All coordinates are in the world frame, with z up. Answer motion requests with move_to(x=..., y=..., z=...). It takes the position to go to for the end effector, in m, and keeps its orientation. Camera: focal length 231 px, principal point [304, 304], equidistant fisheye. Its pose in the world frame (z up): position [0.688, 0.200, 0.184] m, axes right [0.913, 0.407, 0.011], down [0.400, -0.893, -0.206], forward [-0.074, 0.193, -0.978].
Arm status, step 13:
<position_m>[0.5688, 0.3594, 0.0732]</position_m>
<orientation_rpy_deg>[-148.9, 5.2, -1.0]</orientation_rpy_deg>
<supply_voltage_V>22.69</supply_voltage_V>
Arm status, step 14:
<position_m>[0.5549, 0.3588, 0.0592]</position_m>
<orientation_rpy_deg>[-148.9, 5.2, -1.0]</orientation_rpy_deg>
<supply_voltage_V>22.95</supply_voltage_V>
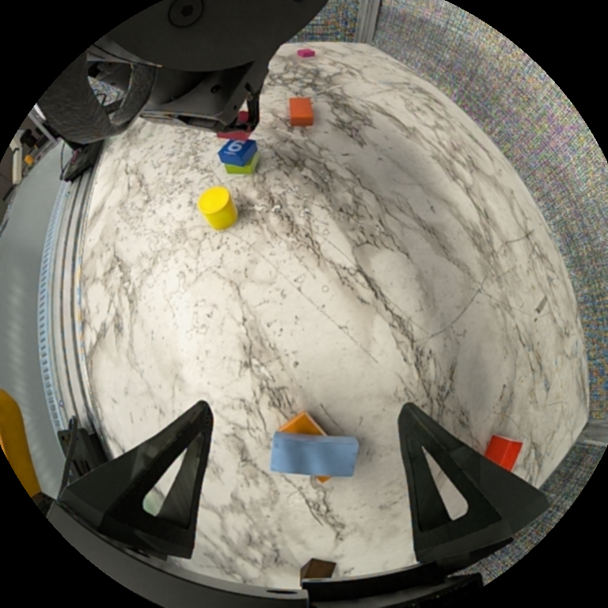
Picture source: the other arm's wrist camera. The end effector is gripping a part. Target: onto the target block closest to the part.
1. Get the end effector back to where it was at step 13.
move_to(x=0.5688, y=0.3594, z=0.0732)

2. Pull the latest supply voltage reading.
22.95 V

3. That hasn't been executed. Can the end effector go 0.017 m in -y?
move_to(x=0.5549, y=0.3418, z=0.0592)
